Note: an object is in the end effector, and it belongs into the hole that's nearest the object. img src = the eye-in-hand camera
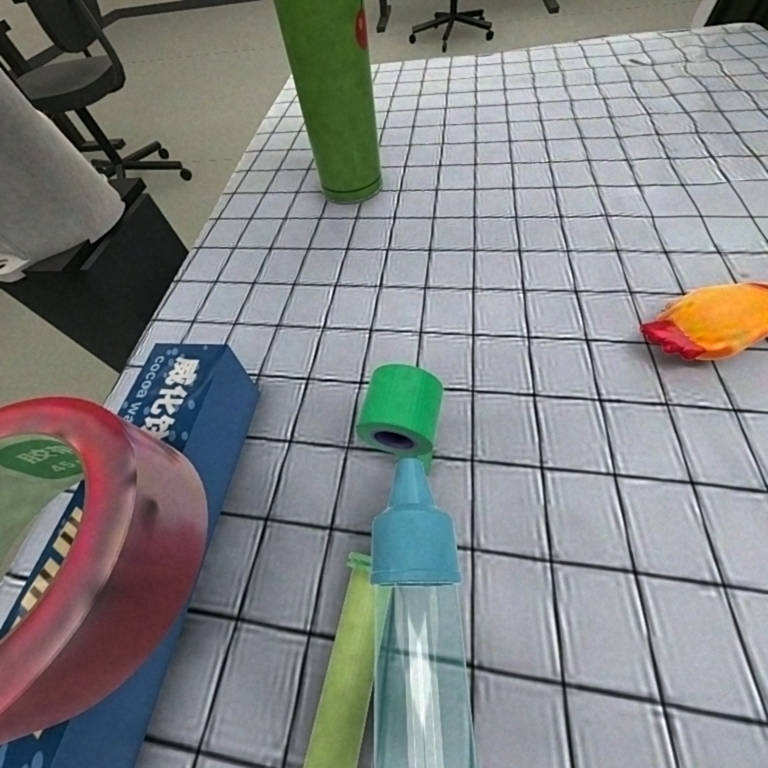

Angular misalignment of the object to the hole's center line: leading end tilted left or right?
left
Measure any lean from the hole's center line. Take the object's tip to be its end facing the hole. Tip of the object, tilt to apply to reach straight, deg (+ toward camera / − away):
3°
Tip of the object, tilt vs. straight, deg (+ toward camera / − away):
-3°
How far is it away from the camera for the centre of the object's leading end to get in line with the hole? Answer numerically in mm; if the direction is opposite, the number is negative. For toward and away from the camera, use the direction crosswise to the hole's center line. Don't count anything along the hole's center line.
+5.2
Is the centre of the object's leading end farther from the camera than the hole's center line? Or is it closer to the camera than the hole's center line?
closer
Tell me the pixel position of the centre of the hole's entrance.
[393, 440]
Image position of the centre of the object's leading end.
[409, 461]
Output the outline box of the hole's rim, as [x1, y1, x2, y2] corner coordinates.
[373, 431, 414, 448]
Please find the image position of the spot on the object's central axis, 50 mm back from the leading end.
[416, 591]
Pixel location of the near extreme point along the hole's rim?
[394, 432]
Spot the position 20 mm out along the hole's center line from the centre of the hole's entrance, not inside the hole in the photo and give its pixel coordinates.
[383, 481]
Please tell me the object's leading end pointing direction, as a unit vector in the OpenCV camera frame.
[-0.01, -0.84, 0.54]
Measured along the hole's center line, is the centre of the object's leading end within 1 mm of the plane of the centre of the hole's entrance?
no
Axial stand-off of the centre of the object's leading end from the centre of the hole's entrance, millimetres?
10.0 mm
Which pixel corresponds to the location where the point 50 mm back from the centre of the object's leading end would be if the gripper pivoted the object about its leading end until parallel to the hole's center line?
[383, 587]
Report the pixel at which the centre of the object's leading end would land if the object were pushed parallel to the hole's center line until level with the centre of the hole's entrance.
[413, 441]
